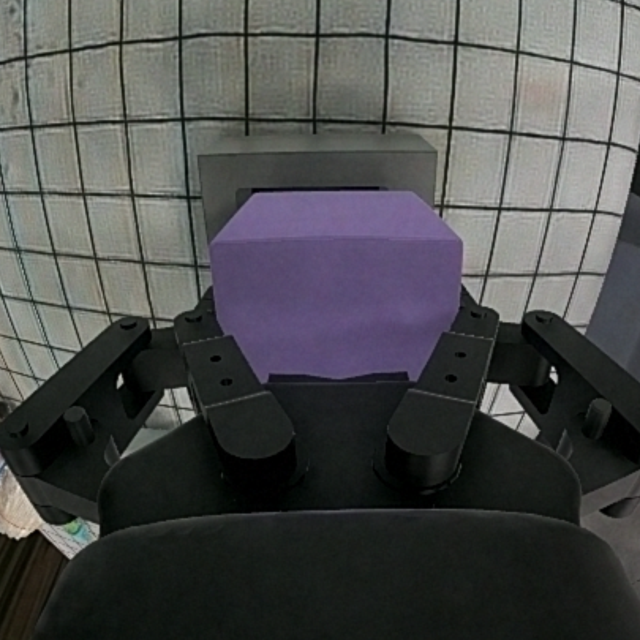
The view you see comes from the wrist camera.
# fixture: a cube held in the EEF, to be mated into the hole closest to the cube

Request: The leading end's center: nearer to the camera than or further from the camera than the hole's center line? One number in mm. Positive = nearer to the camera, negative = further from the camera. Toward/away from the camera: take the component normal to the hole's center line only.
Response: +3.9
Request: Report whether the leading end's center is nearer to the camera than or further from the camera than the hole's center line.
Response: Nearer
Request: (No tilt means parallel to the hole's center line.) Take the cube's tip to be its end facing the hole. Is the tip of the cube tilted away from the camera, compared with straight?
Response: Yes
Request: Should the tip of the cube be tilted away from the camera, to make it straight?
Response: No
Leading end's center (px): (335, 267)
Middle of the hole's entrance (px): (313, 256)
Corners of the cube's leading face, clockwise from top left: (251, 191), (416, 189), (409, 331), (262, 333)
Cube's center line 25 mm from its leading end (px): (336, 290)
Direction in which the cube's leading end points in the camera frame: [0.02, -0.24, 0.97]
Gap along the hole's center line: 17.7 mm
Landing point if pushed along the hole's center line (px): (335, 249)
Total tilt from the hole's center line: 7 degrees
